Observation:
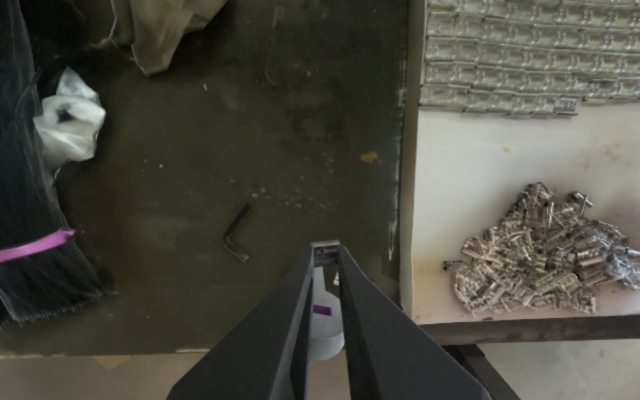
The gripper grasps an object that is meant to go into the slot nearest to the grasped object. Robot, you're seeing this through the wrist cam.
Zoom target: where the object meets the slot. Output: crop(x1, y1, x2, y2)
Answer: crop(250, 190, 380, 320)
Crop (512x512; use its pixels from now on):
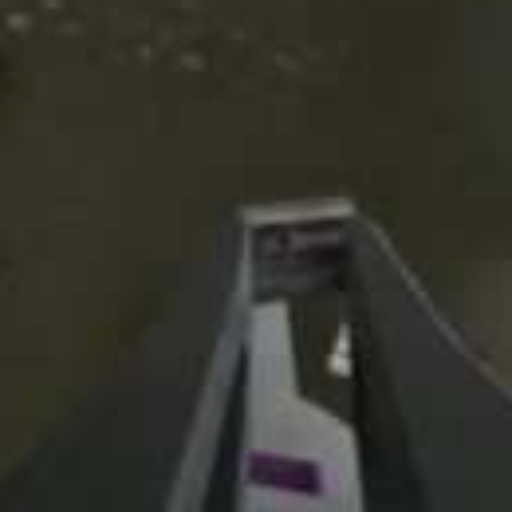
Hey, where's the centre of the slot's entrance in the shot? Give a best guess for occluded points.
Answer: [258, 468]
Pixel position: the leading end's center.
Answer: [298, 294]
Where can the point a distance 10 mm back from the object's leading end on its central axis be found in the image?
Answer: [296, 228]
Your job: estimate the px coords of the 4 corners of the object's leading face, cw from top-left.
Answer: [242, 294], [348, 281], [355, 295], [246, 309]
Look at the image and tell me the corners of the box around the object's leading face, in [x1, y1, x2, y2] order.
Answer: [242, 281, 355, 309]
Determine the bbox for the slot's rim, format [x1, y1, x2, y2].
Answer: [197, 442, 319, 495]
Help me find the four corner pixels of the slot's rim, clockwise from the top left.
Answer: [201, 442], [316, 463], [319, 495], [197, 473]
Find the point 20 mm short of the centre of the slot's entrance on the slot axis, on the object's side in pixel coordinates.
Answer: [287, 345]
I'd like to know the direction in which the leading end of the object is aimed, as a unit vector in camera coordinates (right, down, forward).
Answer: [0.04, 0.98, 0.22]
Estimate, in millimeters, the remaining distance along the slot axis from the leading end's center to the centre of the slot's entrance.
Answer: 28.1 mm
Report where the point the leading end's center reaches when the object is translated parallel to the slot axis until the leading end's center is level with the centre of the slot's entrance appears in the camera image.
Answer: [258, 470]
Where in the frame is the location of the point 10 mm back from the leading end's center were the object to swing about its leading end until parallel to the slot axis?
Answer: [313, 228]
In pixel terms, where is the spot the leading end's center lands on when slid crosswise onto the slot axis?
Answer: [299, 293]
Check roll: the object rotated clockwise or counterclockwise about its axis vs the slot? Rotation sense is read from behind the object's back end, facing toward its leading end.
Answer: Counterclockwise
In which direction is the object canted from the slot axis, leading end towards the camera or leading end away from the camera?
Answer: Away
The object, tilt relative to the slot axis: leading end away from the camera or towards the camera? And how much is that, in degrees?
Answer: 4° away
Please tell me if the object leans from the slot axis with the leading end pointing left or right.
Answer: Right
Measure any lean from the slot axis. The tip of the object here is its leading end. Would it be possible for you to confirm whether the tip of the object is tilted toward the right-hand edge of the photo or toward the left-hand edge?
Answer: It is tilted toward the right-hand edge.
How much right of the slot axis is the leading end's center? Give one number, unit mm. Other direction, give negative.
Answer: 0.0
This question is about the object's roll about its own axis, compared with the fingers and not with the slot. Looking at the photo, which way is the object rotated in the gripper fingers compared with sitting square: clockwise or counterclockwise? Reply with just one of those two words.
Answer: counterclockwise
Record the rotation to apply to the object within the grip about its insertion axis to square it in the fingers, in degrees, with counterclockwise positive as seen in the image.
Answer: -11°
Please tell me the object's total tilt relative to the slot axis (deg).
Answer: 14
